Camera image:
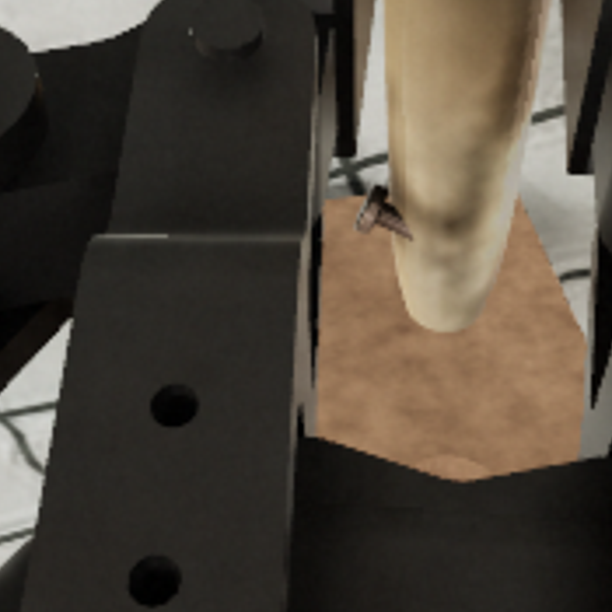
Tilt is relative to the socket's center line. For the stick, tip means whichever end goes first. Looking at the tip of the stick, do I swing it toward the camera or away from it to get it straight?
Toward
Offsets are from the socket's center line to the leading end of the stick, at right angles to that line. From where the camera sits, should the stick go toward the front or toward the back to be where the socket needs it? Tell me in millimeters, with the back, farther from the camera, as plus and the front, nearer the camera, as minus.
-8.5 mm
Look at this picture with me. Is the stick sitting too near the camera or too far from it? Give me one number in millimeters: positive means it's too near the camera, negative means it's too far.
-8.5 mm
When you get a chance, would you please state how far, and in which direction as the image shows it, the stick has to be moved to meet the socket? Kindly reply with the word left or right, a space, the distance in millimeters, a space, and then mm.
right 3.3 mm
